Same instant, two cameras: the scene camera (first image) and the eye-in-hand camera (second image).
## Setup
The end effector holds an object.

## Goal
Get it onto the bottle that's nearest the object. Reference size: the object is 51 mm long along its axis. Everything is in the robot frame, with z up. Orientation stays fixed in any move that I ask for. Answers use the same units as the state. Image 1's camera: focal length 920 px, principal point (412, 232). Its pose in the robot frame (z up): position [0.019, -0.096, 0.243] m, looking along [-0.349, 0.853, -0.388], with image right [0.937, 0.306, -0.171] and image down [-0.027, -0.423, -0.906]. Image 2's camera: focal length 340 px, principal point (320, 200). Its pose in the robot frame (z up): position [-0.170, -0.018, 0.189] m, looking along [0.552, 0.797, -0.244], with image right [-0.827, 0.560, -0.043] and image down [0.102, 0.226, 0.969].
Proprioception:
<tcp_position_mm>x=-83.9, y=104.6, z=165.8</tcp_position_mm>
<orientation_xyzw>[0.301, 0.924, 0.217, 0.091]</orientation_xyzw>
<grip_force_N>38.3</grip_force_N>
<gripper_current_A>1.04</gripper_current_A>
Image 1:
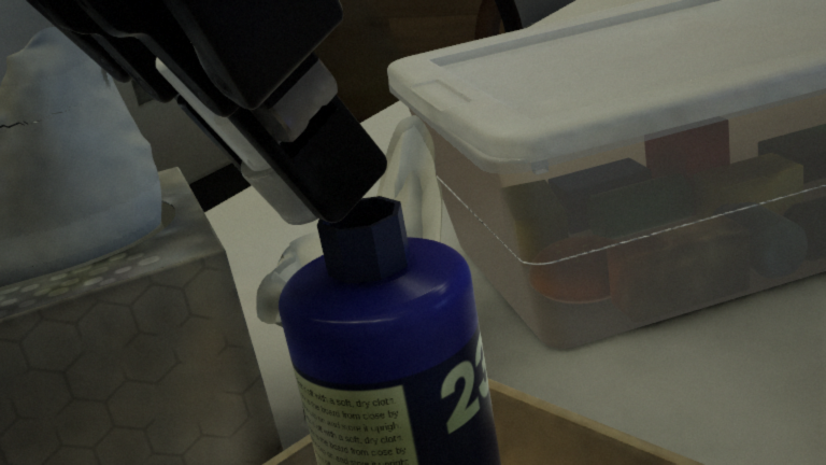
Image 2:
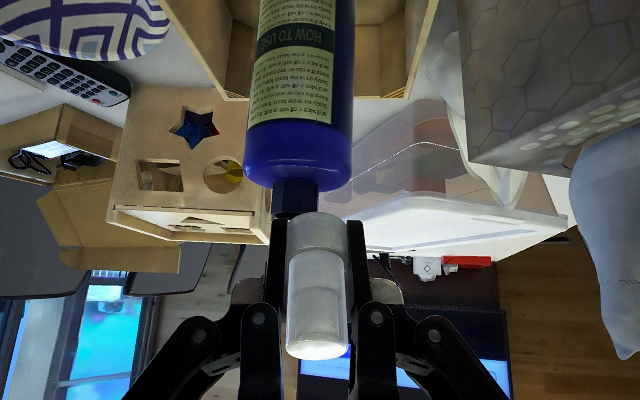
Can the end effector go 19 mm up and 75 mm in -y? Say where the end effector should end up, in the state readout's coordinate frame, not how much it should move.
x=-83.9, y=29.6, z=184.8
